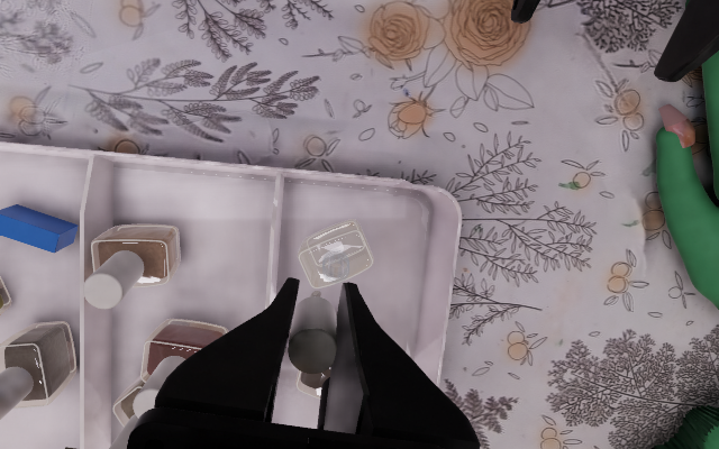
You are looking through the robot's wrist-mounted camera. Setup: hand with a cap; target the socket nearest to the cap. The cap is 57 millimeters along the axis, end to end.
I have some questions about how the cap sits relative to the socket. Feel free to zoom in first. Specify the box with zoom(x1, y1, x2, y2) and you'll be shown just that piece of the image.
zoom(280, 230, 400, 350)
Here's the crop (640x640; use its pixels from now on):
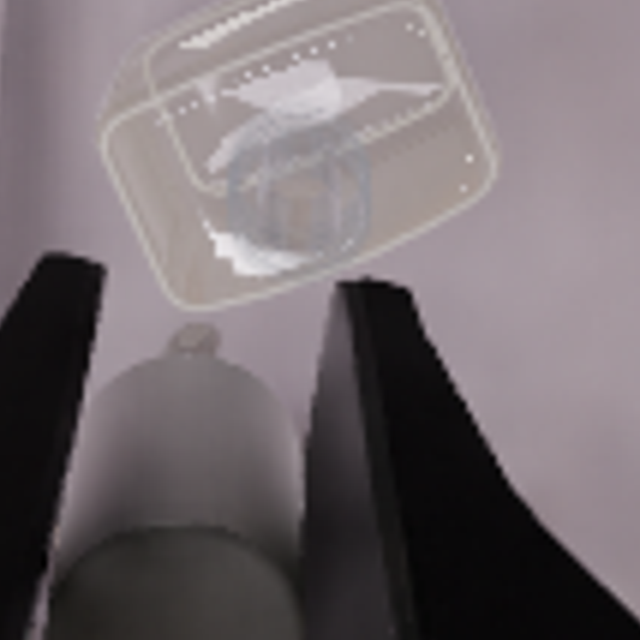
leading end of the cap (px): (191, 334)
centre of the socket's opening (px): (299, 217)
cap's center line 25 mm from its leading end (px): (186, 450)
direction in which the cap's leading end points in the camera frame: [-0.06, -0.20, 0.98]
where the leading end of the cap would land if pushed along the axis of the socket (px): (193, 315)
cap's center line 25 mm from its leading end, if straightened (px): (180, 453)
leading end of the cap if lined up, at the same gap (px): (299, 234)
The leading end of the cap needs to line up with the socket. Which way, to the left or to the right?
right
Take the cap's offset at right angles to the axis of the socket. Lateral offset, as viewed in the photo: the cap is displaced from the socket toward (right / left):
Left
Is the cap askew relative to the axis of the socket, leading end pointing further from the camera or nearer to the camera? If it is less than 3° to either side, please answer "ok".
ok
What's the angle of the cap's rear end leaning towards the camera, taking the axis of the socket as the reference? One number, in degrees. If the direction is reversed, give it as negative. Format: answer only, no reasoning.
1
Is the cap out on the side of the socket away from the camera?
Yes
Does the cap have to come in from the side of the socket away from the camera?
Yes
